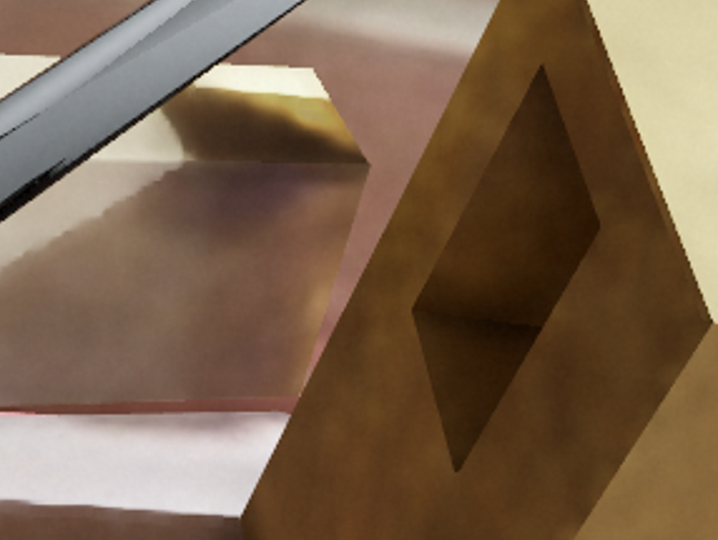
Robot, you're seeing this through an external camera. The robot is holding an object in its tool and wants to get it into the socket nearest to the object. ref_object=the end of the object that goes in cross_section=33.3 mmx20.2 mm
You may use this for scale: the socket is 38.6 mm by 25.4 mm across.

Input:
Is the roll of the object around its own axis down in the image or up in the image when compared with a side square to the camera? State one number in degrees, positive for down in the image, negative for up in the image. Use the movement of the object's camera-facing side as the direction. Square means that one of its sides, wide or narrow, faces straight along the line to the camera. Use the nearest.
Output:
35

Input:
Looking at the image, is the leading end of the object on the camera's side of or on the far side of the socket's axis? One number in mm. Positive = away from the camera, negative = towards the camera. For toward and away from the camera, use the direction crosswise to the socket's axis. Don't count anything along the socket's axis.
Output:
28.1

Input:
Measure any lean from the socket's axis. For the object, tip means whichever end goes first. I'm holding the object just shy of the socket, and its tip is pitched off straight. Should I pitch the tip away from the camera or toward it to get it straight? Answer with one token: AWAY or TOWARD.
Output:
TOWARD

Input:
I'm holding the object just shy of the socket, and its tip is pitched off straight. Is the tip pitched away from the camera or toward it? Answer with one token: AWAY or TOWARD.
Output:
AWAY

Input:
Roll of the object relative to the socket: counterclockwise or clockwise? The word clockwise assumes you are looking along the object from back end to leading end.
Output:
counterclockwise

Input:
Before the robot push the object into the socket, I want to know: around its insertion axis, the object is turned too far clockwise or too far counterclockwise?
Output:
Too far counterclockwise

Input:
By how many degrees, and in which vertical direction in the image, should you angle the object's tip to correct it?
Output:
7° down

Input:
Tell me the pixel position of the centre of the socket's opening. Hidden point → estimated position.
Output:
(498, 271)

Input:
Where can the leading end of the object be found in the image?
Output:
(307, 235)

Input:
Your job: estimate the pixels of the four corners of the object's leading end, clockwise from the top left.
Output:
(313, 68), (371, 164), (300, 400), (249, 297)

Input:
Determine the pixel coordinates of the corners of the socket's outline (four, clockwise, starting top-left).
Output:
(542, 62), (601, 227), (455, 477), (411, 309)

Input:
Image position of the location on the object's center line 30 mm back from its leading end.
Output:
(54, 232)

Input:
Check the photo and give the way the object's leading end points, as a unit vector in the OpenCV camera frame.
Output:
[0.87, 0.02, 0.50]

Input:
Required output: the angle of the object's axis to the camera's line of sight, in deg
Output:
67°

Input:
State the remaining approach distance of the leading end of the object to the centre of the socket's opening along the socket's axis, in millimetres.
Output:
11.9 mm

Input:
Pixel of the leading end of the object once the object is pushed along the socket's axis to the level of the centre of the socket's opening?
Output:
(401, 248)

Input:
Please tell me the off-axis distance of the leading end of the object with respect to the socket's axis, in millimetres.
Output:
28.1 mm
